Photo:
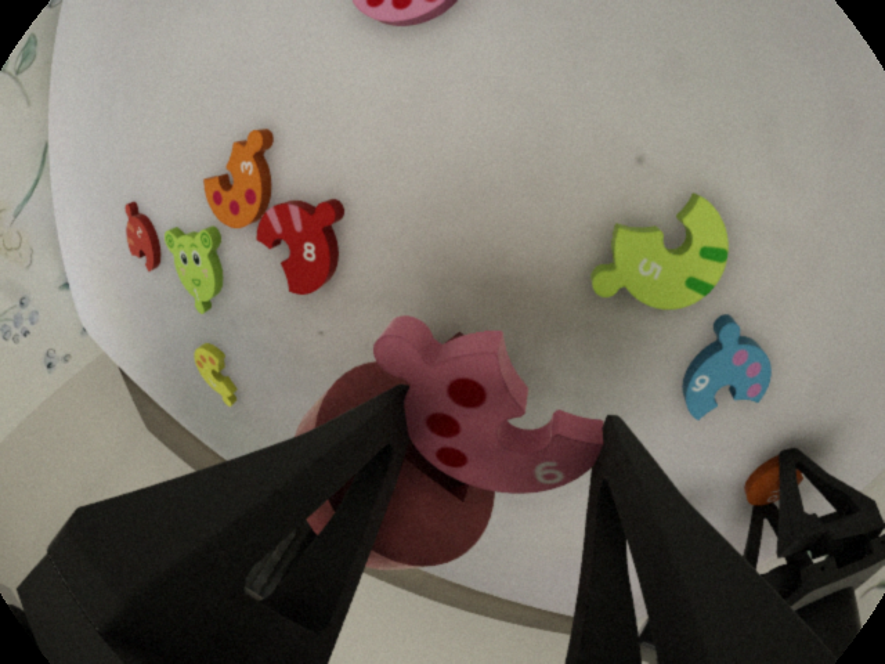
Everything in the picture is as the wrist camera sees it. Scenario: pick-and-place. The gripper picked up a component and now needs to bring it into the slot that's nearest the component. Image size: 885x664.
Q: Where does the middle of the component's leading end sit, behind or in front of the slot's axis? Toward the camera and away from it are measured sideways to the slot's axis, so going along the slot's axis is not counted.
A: in front

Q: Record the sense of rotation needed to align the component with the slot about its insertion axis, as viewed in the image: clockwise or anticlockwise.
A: clockwise

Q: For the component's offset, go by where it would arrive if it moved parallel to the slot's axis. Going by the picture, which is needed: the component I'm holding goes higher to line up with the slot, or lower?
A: higher

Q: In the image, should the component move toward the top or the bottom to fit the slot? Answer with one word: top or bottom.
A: top

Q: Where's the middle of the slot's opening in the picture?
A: (419, 456)

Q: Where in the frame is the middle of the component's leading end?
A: (440, 457)

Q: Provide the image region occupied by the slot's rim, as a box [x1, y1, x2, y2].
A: [360, 404, 470, 502]

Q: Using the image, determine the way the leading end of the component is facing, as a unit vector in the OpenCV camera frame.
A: [-0.63, 0.53, 0.56]

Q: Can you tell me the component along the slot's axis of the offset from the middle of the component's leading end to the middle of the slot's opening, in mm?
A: 14.3 mm

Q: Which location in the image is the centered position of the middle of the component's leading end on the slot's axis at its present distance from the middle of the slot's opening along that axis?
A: (447, 441)

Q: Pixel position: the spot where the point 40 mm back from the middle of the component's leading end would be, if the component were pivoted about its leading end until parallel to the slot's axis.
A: (555, 395)

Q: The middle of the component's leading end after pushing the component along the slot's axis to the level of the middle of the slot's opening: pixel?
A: (411, 470)

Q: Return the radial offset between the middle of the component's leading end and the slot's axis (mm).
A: 6.6 mm

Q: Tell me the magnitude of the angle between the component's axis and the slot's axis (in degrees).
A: 1°
